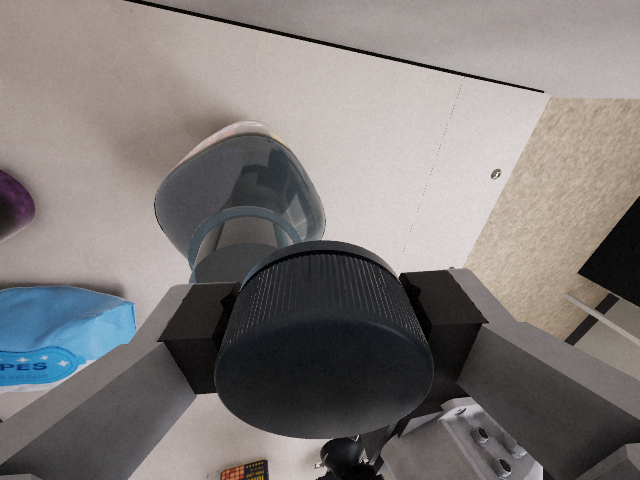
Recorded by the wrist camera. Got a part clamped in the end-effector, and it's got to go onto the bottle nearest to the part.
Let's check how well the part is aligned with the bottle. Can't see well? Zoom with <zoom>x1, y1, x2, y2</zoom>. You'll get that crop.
<zoom>160, 150, 490, 480</zoom>
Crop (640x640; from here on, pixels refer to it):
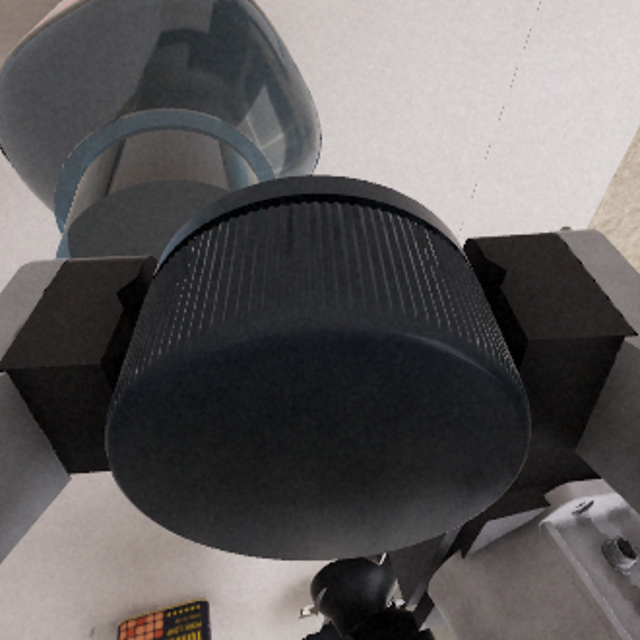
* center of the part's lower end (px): (313, 310)
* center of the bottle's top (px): (173, 271)
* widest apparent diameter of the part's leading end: 318 px
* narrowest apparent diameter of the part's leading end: 230 px
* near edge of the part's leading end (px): (308, 175)
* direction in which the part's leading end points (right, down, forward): [-0.03, -0.51, 0.86]
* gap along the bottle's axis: 17.5 mm
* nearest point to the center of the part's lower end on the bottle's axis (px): (173, 368)
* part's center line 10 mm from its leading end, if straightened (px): (336, 380)

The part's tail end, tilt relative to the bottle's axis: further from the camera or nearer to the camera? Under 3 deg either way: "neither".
neither

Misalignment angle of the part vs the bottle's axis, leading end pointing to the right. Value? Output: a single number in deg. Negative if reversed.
+12

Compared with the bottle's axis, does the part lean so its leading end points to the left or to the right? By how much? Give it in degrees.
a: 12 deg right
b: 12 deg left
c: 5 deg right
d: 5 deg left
a

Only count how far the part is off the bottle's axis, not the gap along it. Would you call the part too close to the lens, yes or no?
Yes

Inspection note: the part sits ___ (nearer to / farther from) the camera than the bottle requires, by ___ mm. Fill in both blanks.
Nearer to, 4.8 mm

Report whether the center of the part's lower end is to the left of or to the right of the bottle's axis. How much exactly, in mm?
17.7 mm right

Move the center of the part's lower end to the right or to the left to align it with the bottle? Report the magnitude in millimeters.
17.7 mm left
